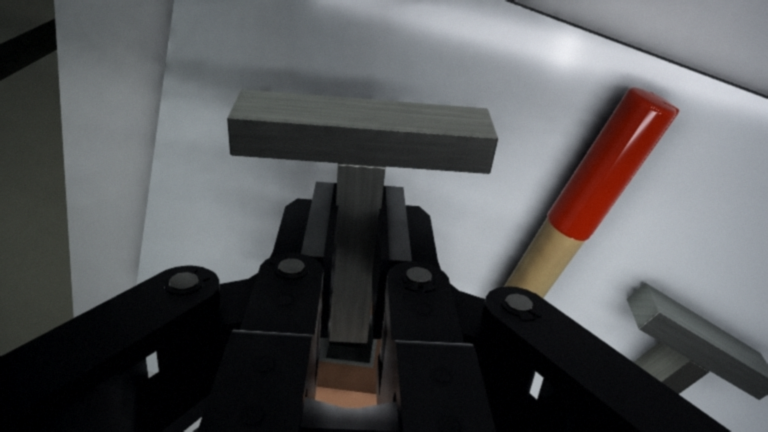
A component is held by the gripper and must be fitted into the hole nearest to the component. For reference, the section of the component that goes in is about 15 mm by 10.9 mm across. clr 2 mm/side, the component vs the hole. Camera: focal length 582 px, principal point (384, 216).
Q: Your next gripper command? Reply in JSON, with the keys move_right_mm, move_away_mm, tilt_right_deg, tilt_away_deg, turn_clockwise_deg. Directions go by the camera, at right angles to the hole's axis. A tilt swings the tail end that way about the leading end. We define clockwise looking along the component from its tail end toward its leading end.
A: {"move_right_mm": 0.1, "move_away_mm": 0.2, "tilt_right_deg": -1, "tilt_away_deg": 4, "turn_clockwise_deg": 6}
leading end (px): (349, 323)
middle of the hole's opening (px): (348, 337)
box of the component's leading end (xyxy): [329, 304, 368, 344]
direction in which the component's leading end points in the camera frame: [-0.09, 0.80, 0.59]
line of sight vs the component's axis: 43°
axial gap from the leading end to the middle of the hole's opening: 5.6 mm
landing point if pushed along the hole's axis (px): (348, 337)
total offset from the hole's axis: 0.2 mm
